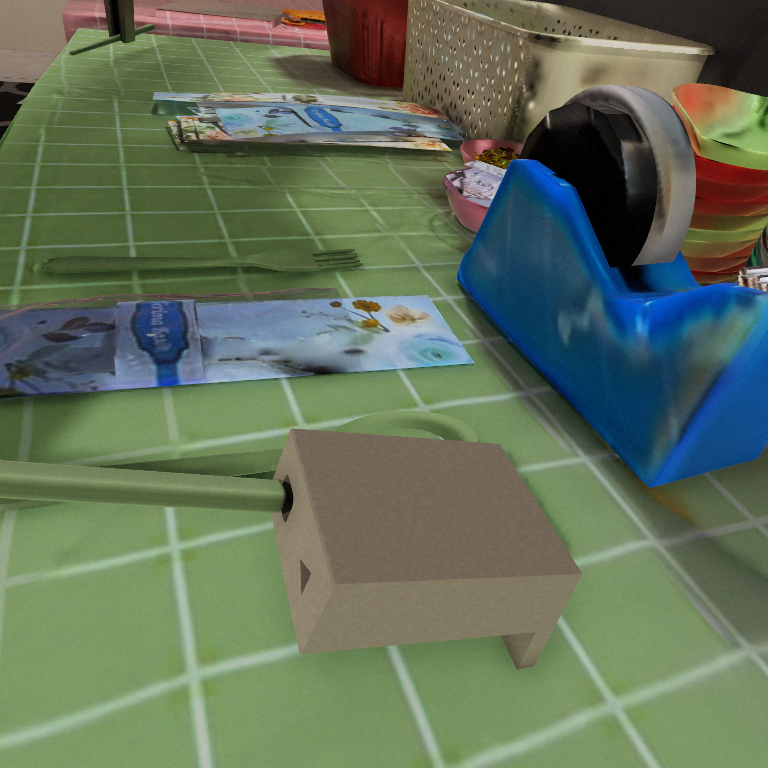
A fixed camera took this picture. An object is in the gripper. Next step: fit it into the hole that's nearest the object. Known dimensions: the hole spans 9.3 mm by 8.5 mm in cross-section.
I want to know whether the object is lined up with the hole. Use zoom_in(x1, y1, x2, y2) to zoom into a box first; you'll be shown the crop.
zoom_in(130, 400, 330, 600)
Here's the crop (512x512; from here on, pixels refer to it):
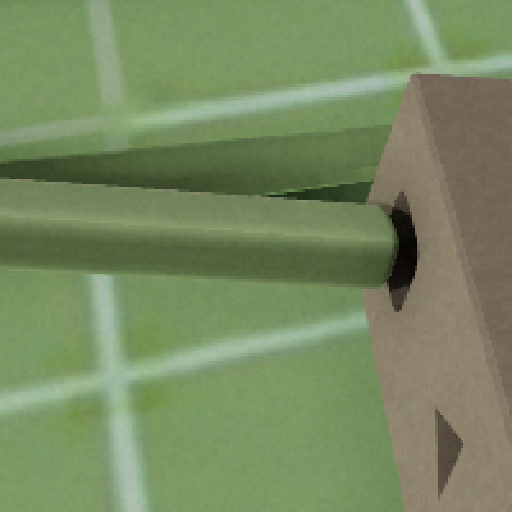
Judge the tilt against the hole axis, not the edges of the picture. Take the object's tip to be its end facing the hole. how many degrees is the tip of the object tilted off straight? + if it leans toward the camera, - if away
-3°
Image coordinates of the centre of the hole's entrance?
[399, 251]
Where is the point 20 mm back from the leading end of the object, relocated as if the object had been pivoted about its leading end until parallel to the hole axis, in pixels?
[156, 242]
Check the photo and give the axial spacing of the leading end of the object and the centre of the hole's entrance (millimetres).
1.2
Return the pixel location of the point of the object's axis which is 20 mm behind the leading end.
[159, 233]
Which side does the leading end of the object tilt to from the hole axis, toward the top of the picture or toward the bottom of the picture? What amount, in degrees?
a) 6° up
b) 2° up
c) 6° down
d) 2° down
d
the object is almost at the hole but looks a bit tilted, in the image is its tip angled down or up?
its tip is angled down.
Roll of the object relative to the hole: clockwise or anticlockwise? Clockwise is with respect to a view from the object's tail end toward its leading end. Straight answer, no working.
anticlockwise
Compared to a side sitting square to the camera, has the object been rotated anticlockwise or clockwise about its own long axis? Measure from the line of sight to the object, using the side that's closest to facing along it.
clockwise
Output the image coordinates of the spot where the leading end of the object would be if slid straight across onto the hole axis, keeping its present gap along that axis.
[386, 251]
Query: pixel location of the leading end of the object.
[386, 247]
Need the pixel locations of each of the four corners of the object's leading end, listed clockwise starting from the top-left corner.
[386, 199], [405, 241], [387, 297], [369, 254]
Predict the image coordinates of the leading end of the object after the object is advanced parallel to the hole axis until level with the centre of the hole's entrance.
[400, 248]
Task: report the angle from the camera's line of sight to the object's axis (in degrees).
70
